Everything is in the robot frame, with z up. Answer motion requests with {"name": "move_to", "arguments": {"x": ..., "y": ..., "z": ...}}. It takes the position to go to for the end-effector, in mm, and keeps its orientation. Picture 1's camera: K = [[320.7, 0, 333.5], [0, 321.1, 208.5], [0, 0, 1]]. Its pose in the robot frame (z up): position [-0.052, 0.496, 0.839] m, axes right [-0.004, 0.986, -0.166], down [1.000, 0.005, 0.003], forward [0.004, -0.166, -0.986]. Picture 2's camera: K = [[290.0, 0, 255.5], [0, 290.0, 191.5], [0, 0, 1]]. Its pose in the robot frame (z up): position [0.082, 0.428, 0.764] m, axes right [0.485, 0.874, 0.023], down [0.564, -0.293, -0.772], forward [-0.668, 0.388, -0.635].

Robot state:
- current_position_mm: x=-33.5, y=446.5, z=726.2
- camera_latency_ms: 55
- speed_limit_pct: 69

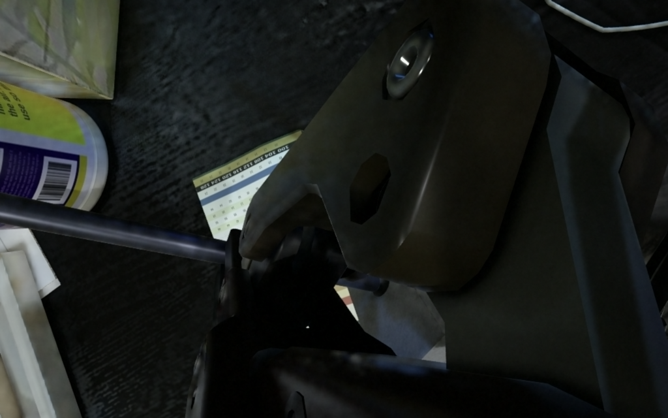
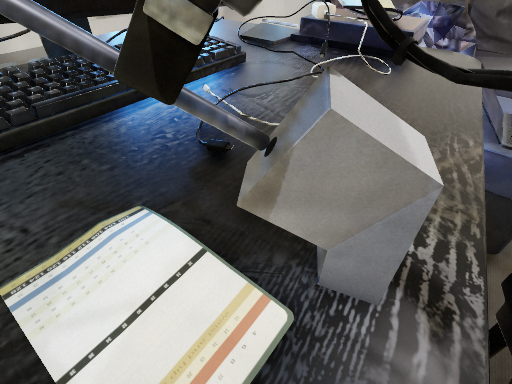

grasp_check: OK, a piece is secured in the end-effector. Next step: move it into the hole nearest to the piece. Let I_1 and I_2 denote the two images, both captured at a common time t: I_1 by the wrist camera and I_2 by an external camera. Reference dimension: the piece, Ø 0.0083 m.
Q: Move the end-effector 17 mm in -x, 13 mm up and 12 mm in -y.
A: {"name": "move_to", "arguments": {"x": -50.5, "y": 434.5, "z": 739.2}}

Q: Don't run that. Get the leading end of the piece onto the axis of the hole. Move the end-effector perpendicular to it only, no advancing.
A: {"name": "move_to", "arguments": {"x": -33.6, "y": 446.5, "z": 726.0}}
